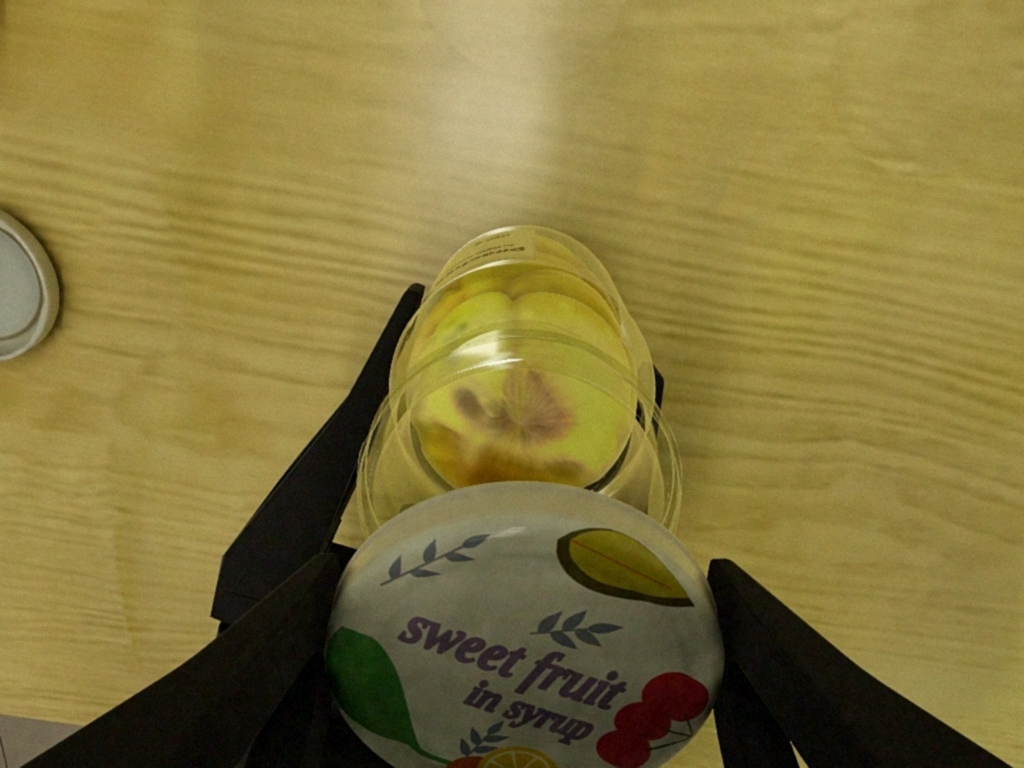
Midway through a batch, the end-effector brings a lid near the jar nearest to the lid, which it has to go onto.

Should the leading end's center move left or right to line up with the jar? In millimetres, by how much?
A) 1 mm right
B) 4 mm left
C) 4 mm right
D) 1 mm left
D
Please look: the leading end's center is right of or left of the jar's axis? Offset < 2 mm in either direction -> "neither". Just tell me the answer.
neither
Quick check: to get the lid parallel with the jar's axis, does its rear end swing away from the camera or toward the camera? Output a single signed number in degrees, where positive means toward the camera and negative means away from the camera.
5
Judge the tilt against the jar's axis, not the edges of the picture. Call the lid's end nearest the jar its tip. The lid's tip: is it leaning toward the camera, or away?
toward
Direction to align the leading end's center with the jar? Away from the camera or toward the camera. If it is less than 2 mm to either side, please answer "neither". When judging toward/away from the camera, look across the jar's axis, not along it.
Toward
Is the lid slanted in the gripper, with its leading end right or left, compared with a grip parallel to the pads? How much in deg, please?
Right, 1°
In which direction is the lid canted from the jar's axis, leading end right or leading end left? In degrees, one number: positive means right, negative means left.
0
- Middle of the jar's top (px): (517, 509)
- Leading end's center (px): (523, 637)
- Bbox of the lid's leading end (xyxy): [332, 478, 716, 762]
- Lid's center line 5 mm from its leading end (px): (522, 663)
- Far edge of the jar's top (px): (515, 640)
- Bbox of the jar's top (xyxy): [355, 354, 682, 640]
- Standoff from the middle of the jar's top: 13 mm
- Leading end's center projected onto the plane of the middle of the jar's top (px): (523, 586)
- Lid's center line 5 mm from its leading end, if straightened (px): (522, 660)
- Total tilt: 5°
